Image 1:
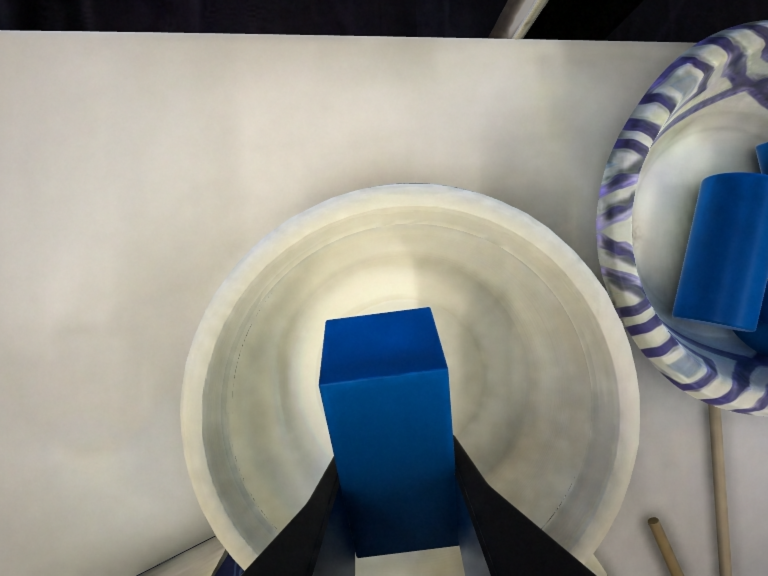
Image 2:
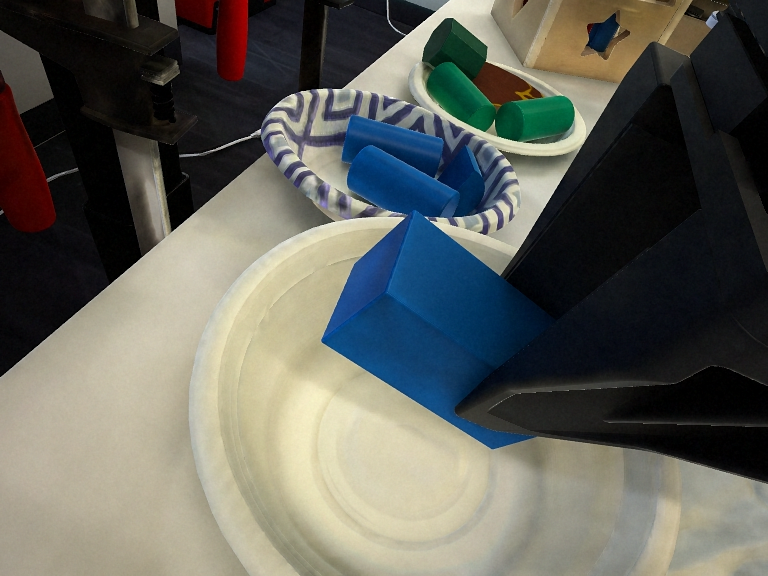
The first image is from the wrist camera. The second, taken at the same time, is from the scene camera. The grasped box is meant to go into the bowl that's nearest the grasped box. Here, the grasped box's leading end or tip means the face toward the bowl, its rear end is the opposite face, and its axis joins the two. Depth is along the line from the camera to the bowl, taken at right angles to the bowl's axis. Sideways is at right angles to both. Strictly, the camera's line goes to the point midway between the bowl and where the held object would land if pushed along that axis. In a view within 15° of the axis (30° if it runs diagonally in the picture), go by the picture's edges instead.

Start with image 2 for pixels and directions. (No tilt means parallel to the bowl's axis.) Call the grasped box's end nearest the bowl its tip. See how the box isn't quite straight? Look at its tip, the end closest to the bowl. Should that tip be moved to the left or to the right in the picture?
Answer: Right
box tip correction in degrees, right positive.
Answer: 24
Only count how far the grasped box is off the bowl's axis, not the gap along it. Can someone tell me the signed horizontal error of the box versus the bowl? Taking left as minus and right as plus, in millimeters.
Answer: -9.8 mm
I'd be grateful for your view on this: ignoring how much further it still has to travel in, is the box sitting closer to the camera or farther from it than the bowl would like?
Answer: closer
